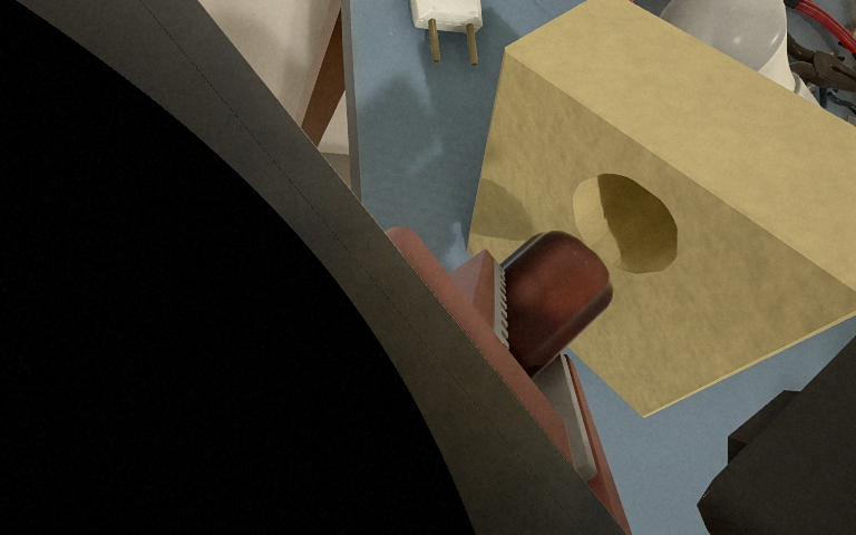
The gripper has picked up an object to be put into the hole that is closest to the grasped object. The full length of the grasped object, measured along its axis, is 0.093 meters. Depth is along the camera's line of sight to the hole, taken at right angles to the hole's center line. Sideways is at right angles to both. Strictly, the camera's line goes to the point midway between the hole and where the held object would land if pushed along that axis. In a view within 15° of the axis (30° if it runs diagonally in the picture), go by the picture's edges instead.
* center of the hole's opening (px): (620, 226)
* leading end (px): (582, 259)
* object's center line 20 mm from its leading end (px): (527, 309)
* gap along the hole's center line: 14.8 mm
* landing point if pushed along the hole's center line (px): (616, 229)
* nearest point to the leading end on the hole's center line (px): (586, 256)
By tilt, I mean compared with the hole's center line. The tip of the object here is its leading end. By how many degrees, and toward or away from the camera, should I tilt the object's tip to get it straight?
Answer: 11 degrees, away from the camera.
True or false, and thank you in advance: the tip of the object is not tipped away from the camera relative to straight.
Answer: True
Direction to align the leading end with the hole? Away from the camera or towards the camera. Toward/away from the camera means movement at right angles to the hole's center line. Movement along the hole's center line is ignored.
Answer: towards
